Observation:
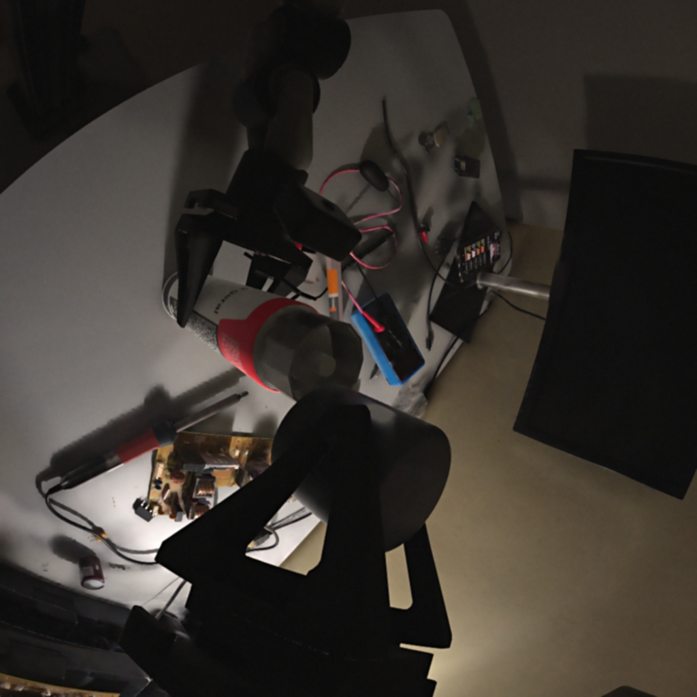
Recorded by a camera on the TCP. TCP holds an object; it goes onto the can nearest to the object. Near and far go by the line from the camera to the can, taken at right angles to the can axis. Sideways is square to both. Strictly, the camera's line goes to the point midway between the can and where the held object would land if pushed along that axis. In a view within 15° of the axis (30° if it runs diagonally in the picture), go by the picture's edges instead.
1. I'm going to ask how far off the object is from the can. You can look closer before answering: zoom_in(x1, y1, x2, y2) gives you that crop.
zoom_in(150, 270, 500, 620)
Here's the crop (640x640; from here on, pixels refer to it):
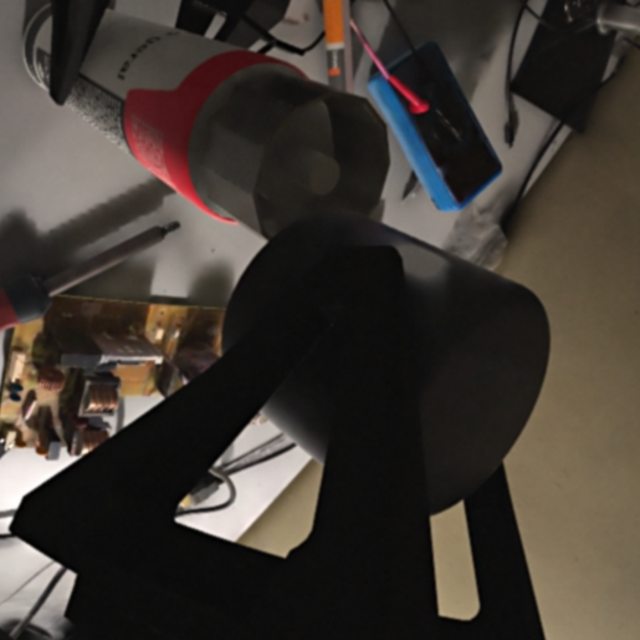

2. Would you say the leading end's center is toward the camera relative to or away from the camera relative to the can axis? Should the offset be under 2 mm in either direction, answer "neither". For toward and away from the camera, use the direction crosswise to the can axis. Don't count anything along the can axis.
neither

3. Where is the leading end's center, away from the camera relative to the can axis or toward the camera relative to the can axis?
Toward

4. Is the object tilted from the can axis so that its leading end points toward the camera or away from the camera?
Away

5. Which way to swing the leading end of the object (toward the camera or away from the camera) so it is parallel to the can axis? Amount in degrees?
Toward, 3°

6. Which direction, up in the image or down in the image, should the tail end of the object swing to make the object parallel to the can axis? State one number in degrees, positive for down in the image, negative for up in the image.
+3

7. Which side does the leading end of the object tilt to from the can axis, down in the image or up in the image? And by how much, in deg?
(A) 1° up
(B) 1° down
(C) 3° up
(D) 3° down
D
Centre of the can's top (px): [327, 177]
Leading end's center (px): [317, 315]
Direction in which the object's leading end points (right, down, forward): [-0.67, -0.21, 0.72]
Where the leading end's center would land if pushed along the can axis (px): [265, 277]
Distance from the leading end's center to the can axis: 31.4 mm
